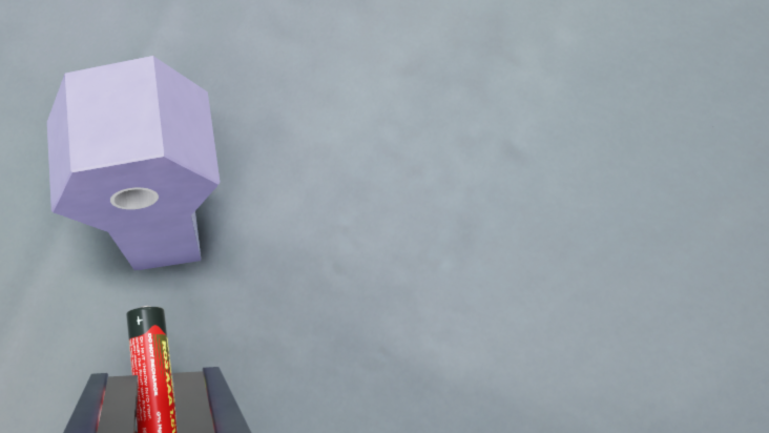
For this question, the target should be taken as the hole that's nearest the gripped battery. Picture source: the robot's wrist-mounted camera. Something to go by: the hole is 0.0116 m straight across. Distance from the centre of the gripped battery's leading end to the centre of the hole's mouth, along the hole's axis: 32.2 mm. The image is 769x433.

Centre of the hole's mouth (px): [134, 198]
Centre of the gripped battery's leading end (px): [144, 307]
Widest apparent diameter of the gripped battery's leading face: 38 px
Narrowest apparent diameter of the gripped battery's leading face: 8 px
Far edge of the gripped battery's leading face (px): [145, 311]
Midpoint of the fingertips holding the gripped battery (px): [157, 413]
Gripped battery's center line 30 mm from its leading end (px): [156, 420]
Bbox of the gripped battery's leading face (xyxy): [125, 302, 163, 311]
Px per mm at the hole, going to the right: 3.5
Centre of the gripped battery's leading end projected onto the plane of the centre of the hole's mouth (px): [134, 198]
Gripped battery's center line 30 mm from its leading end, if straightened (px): [155, 419]
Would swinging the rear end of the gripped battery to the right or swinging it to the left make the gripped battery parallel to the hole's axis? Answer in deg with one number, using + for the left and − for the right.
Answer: 1
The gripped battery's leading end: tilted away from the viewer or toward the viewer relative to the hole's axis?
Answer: Toward
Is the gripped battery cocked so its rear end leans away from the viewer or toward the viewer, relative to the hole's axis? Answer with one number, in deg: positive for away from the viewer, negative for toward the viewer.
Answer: 5
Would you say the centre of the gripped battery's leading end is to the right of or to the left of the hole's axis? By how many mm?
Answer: Right, 0.1 mm
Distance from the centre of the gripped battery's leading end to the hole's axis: 0.4 mm
